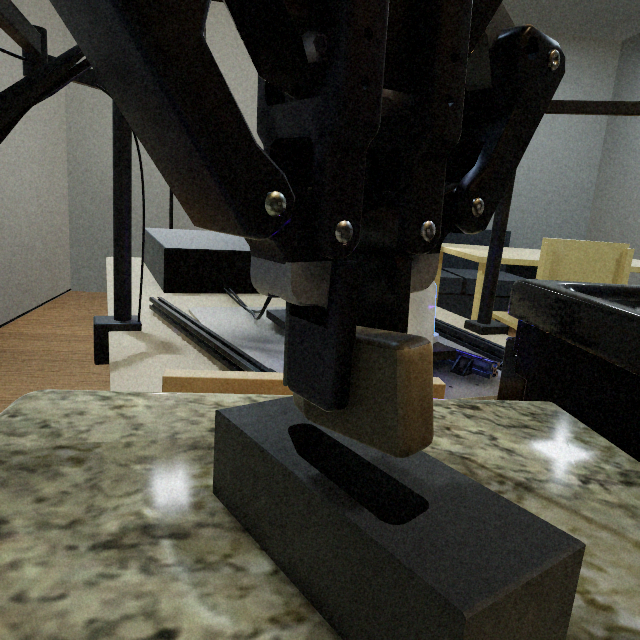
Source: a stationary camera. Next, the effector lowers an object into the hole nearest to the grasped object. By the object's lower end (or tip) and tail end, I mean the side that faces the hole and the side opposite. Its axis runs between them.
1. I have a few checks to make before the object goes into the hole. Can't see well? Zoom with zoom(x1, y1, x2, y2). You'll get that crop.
zoom(230, 330, 510, 610)
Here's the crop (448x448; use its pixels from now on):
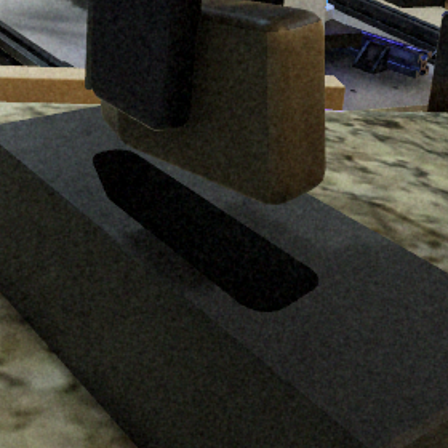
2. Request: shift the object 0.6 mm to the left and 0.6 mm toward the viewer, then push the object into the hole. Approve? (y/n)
No. Tilt the object's tail end 7 degrees to the right and 6 degrees toward the viewer, pivoting on its lower end. Then make that move, and slide it straight in.
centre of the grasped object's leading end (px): x=188, y=156
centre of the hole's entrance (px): x=179, y=216
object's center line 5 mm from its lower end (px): x=188, y=128
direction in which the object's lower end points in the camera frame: [0.03, 0.99, 0.12]
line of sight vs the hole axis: 62 degrees
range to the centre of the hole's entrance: 15.0 cm
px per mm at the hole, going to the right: 5.8
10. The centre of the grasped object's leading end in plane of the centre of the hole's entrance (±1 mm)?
no
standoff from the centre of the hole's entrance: 10.9 mm
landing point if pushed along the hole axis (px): x=183, y=215
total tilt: 9 degrees
